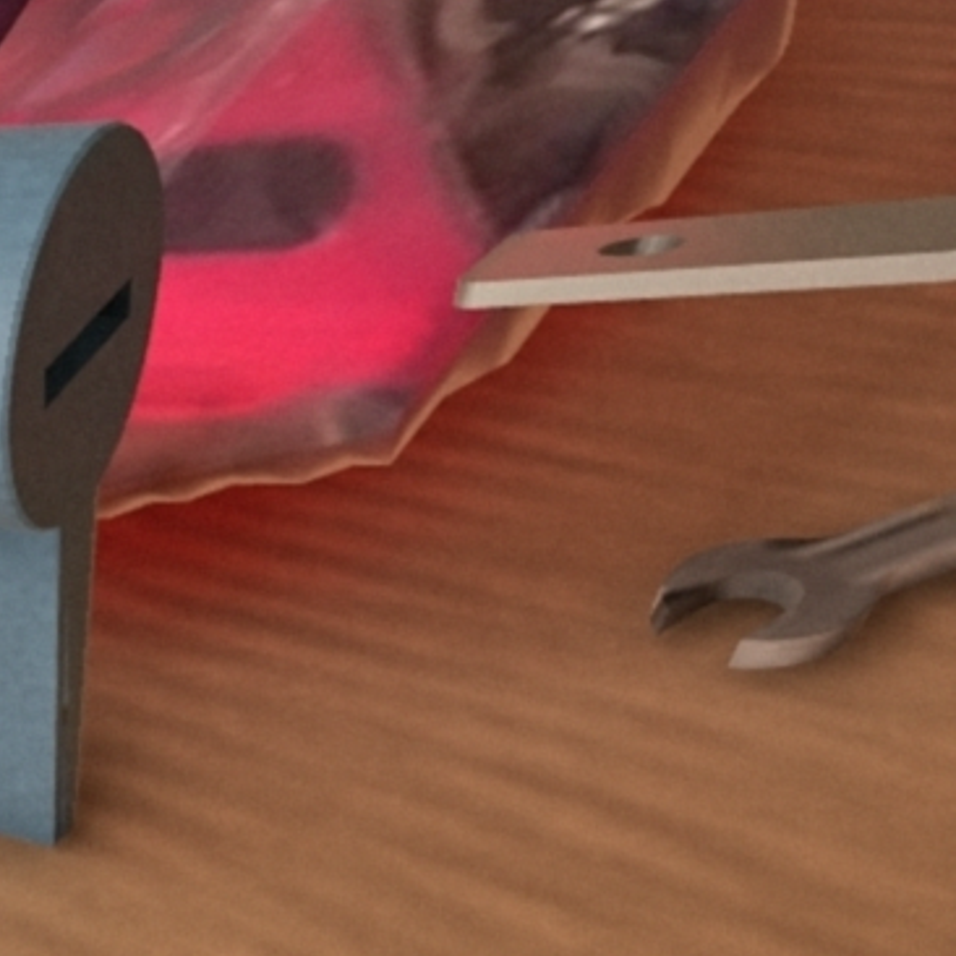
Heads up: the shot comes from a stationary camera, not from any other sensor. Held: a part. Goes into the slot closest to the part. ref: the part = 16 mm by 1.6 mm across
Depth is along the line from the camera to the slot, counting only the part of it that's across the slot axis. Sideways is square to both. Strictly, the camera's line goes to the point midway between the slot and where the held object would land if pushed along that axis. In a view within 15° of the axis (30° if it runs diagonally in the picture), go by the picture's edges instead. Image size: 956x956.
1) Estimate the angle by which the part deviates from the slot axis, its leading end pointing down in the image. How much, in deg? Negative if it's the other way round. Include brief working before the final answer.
Leading end at [480, 269]
20 mm back along its center line: [780, 248]
If it were straight, that would be at [771, 271]
The difference has a component of 25.4 px up in the image
At about 18.49 px/mm, that's 25.4 / 18.49 = 1.4 mm
Its tail end leans asin(1.4 / 20) = 4° that way, so its leading end points down in the image
Answer: 4
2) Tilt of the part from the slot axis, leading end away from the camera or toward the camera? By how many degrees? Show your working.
If it were straight, the part would be seen about 78° from end-on
It's seen about 77° from end-on
Its tail end leans 78 - 77 = 1° toward the camera, so its leading end points away from the camera
Answer: Away, 1°
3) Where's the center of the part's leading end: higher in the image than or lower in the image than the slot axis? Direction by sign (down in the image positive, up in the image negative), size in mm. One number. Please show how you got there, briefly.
Leading end at [480, 269], slot at [88, 342]
Gap along the axis ≈ 32.9 mm
Pushed straight in, it lands at [103, 267]
Its miss has a component of 76.5 px up in the image
Scale that way ≈ 13.09 px/mm
Offset = 76.5 / 13.09 = 5.8 mm
Answer: -5.8
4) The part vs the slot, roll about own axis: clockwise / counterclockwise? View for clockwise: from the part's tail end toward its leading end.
Clockwise
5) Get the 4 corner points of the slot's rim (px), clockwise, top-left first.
[132, 274], [129, 316], [44, 410], [44, 370]
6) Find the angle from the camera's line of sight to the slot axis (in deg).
67°
